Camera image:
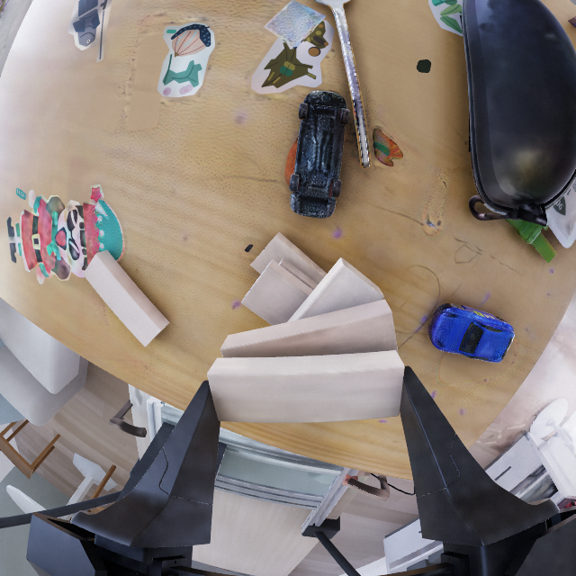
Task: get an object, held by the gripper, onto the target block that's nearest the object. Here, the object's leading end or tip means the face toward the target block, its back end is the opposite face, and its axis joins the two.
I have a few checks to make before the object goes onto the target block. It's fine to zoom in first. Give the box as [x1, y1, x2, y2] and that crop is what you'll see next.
[180, 140, 480, 440]
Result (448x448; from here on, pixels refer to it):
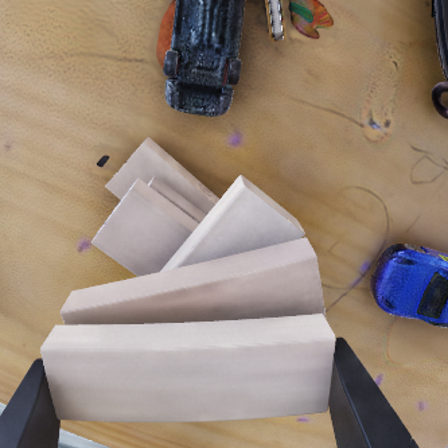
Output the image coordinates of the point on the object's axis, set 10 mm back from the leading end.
(188,378)
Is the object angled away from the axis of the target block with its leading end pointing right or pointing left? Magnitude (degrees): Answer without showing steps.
left, 0.6°
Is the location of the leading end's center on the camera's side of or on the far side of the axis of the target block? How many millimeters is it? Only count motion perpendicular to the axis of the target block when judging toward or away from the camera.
far side, 8.9 mm
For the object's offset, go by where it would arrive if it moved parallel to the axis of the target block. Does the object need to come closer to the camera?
Yes.
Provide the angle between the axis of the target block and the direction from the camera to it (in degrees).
31.6°
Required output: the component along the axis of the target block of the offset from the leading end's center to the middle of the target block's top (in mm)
5.1 mm
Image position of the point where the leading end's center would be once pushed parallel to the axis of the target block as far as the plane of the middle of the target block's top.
(190,348)
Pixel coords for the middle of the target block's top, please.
(193,323)
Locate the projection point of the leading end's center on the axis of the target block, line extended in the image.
(192,333)
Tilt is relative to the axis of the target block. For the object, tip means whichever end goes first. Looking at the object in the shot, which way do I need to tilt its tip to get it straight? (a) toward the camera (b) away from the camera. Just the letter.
a
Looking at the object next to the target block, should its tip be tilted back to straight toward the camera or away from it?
Its tip should be tilted back toward the camera.
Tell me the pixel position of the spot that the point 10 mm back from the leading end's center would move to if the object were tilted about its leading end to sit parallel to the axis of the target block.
(188,380)
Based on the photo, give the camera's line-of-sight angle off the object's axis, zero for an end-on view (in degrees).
31.7°
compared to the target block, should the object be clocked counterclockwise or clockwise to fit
counterclockwise
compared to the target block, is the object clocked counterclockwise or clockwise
clockwise
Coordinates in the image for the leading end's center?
(189,359)
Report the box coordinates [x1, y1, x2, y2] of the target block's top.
[57, 253, 328, 377]
